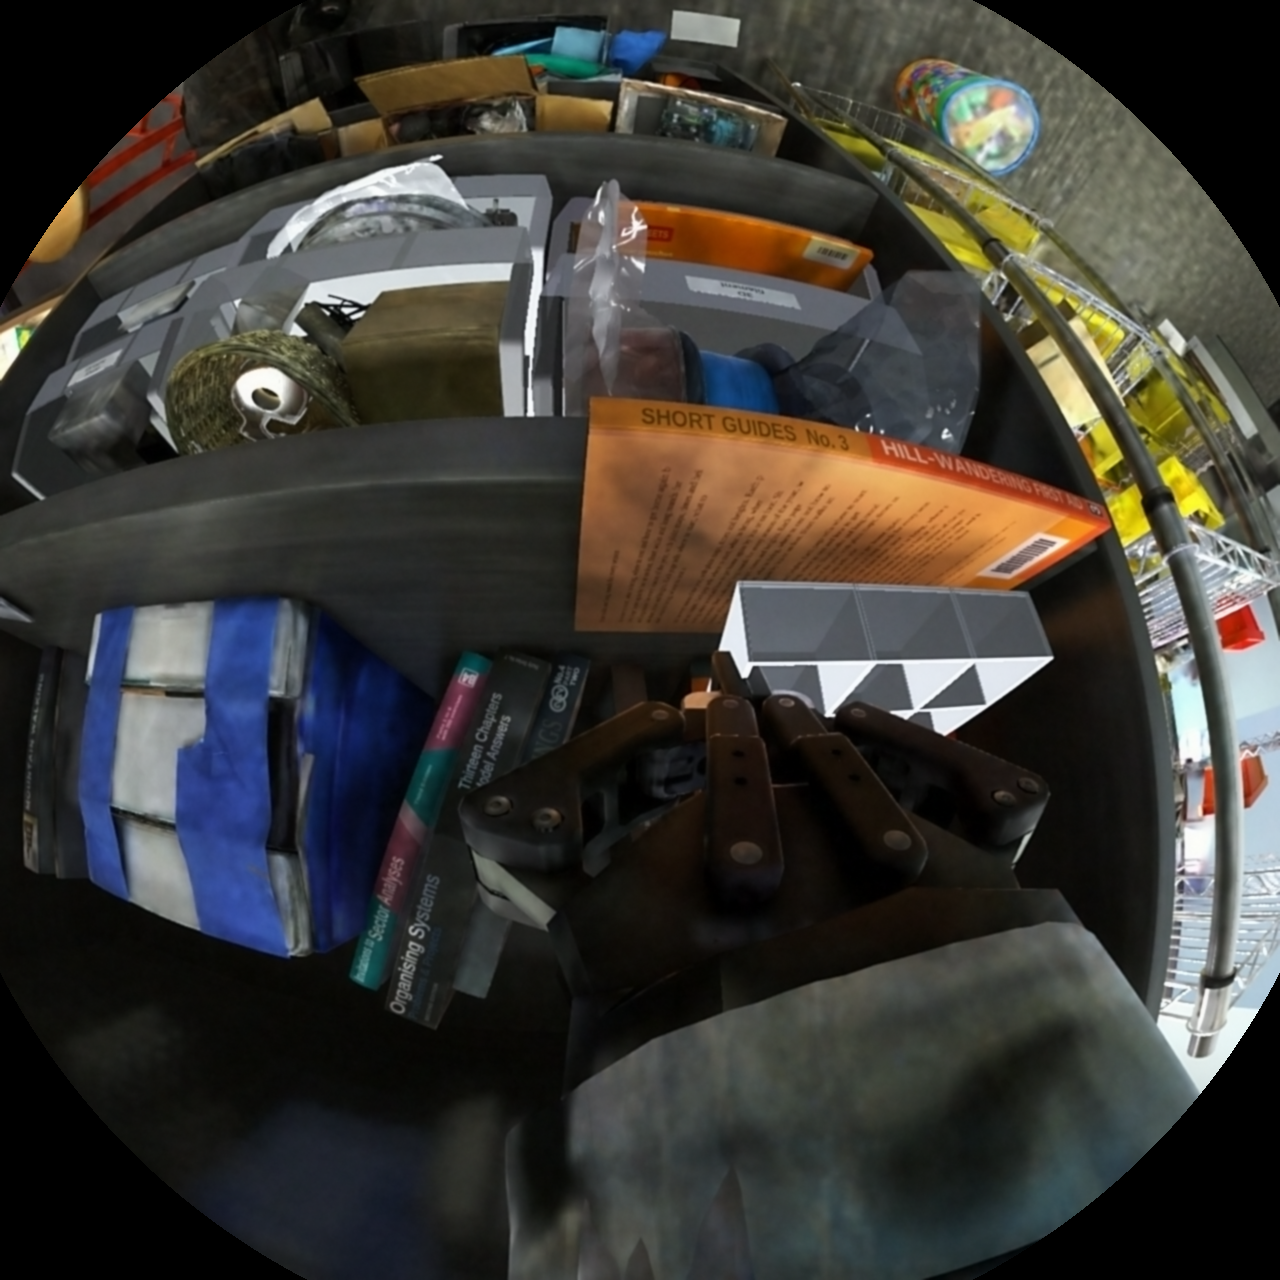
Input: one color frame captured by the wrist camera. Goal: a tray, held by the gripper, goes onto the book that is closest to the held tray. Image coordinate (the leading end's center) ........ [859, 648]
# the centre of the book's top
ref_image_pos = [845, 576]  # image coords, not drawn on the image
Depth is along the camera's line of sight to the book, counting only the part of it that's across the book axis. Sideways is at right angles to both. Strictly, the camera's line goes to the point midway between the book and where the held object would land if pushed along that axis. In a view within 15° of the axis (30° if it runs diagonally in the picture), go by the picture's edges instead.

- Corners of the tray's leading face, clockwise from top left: [736, 580], [1028, 590], [926, 687], [705, 694]
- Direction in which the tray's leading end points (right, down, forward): [0.00, -0.88, 0.48]
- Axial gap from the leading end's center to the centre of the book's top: 27.8 mm
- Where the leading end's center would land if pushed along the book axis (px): [847, 584]
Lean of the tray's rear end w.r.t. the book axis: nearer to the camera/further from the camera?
Nearer
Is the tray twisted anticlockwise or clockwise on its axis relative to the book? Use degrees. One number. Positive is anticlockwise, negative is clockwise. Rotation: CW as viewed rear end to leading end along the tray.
9
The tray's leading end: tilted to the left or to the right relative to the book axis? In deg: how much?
2 degrees left
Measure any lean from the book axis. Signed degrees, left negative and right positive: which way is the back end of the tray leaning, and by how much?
+2°
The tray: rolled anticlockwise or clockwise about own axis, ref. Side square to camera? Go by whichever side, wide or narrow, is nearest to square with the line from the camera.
Clockwise
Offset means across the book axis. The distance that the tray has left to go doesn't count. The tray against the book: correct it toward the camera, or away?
toward the camera
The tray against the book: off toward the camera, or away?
away
